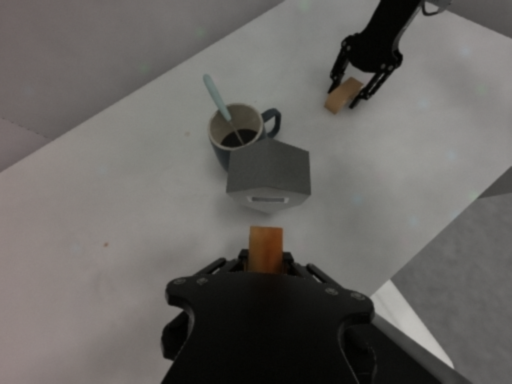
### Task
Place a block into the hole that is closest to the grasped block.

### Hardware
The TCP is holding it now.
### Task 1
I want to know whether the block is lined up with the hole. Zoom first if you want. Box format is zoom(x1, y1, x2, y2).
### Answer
zoom(200, 170, 320, 290)
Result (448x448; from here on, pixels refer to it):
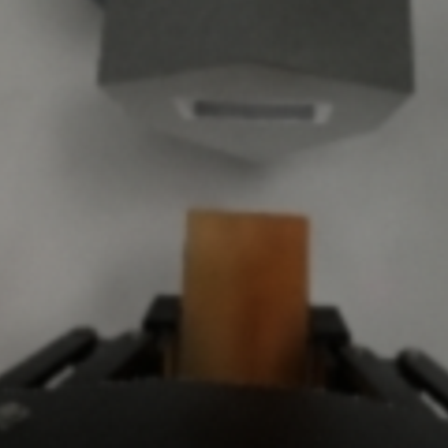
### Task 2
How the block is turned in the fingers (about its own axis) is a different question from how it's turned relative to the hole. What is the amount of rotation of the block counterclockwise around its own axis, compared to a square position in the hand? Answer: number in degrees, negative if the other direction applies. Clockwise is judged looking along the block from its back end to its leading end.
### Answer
1
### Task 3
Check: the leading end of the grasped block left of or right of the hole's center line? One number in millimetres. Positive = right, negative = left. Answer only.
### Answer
0
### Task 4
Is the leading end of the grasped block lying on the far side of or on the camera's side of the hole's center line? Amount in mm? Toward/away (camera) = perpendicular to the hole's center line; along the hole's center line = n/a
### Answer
Can't tell exactly from this view: somewhere between 11 mm to the camera's side and 8 mm to the far side. I'd look again from closer, or from another side.
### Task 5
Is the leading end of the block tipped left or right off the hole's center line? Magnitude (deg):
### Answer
0°
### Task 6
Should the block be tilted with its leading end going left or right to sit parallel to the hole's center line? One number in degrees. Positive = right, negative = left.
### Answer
0
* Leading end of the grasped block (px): [248, 213]
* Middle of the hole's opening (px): [252, 111]
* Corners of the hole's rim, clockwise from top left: [184, 100], [320, 104], [314, 121], [193, 117]
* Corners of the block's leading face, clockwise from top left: [186, 208], [309, 215], [305, 217], [193, 211]
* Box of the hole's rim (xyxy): [184, 100, 320, 121]
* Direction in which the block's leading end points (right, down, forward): [0.05, -0.96, 0.27]
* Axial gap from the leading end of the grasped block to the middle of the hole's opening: 28 mm
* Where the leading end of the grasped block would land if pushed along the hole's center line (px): [251, 105]
